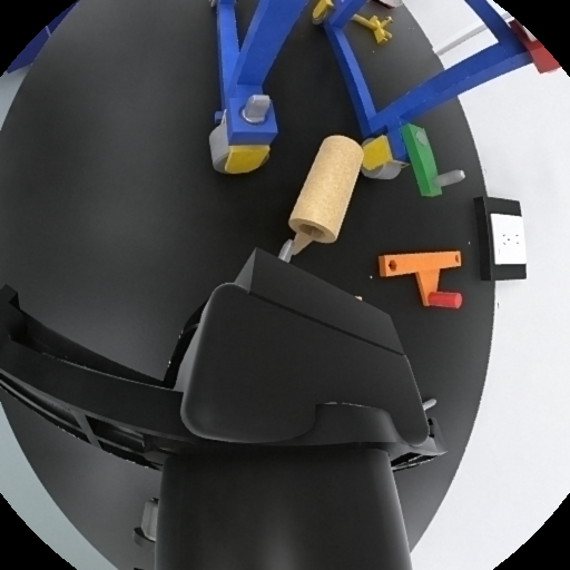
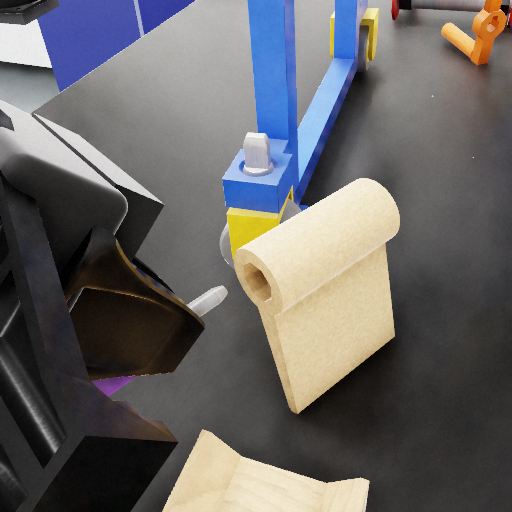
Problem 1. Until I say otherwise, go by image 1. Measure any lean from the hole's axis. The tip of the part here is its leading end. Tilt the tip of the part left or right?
Left
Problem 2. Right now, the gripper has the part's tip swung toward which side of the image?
Right
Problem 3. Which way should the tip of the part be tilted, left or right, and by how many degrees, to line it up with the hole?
Left, 3 degrees
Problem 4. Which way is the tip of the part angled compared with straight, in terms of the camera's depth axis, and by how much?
Toward the camera, 4°
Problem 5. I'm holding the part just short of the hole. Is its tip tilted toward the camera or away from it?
Toward the camera.
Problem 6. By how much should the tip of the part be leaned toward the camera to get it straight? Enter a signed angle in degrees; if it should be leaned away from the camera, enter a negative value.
-4°
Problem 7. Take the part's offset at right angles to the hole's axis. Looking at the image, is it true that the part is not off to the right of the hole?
Yes
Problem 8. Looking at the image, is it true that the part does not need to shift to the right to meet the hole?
No
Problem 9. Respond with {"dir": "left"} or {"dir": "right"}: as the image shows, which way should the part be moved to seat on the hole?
{"dir": "right"}
